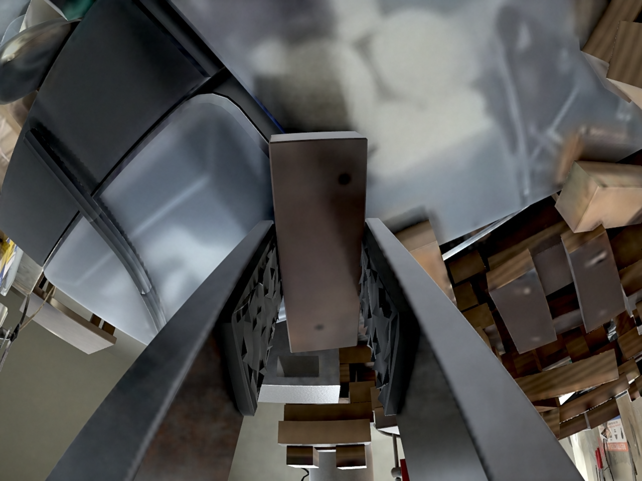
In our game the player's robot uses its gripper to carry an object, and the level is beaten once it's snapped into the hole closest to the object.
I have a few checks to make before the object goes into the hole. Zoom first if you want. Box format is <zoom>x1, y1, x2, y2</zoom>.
<zoom>140, 80, 540, 480</zoom>
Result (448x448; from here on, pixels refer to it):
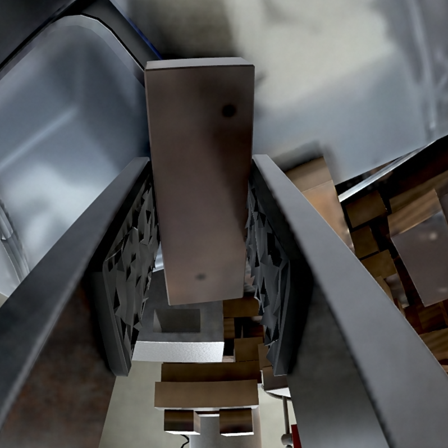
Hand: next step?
Swing the object's back end 2.4 degrees left and 17.1 degrees towards the camera, pivoting on its leading end. Roll it 7.1 degrees clockwise, as seen from its back end. Move the object 12 mm left and 17 mm away from the camera. Then push it straight in.
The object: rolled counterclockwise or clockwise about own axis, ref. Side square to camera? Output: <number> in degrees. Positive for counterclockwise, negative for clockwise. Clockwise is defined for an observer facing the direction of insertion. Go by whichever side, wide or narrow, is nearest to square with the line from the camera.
5.9
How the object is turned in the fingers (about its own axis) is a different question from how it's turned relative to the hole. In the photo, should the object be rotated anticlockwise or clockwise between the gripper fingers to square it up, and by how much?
It should be rotated 7.2° clockwise between the fingers.
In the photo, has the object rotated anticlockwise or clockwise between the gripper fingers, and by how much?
It has rotated 7.2° anticlockwise between the fingers.
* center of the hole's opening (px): [176, 320]
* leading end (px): [203, 288]
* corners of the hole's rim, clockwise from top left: [154, 308], [200, 308], [200, 333], [152, 332]
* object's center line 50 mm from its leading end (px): [199, 134]
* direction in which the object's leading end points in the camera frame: [0.02, 0.88, 0.47]
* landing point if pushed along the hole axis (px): [206, 349]
